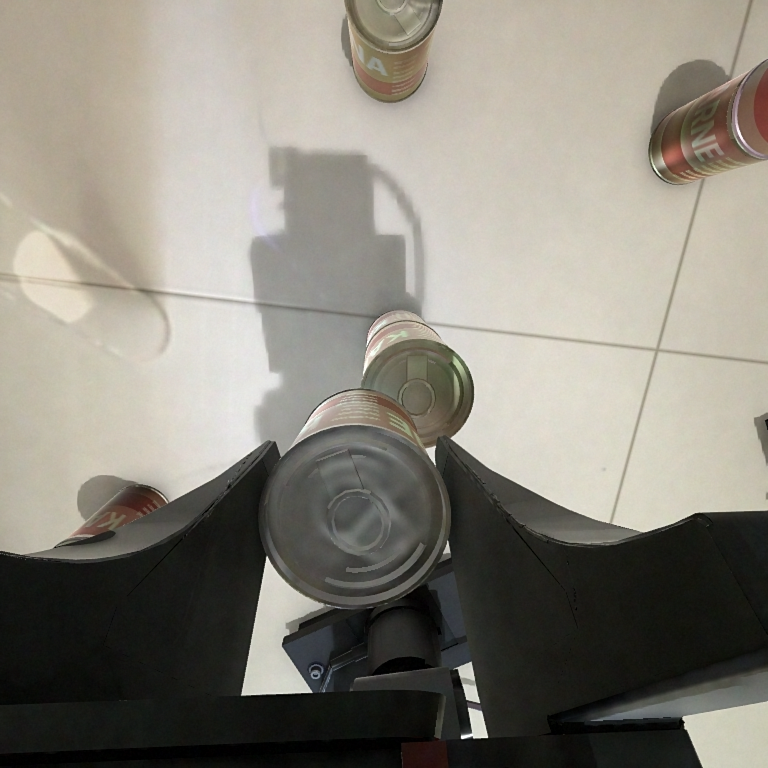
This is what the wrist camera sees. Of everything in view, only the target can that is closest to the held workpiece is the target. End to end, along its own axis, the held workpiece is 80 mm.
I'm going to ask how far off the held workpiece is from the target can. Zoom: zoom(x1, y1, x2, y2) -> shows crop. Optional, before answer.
zoom(160, 250, 590, 680)
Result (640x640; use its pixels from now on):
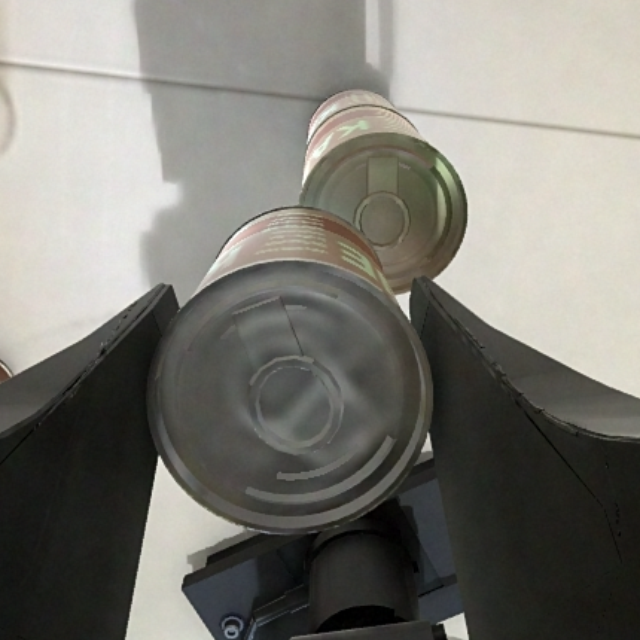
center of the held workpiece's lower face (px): (297, 291)
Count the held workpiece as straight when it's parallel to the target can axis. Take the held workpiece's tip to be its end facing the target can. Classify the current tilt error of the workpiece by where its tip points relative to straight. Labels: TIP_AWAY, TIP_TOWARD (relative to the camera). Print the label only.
TIP_AWAY
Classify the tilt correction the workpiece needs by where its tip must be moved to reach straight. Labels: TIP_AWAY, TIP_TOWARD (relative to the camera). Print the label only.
TIP_TOWARD
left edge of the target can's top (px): (297, 225)
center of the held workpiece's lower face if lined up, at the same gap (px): (385, 226)
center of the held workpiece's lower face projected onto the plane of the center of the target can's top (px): (298, 280)
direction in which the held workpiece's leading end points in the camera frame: [-0.03, -0.12, 0.99]
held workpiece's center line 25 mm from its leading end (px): (295, 315)
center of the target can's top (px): (382, 217)
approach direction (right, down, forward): [-0.02, -0.24, 0.97]
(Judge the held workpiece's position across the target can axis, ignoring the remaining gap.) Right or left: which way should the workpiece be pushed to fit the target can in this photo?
It should be pushed to the right.
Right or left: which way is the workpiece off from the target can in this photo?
It's off to the left.
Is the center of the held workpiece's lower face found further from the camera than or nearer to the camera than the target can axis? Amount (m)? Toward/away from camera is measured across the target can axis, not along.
further, 0.0183 m
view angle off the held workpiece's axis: 15°
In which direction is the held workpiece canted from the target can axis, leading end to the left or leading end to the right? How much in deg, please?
left, 1°
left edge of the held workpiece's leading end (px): (210, 300)
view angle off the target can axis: 17°
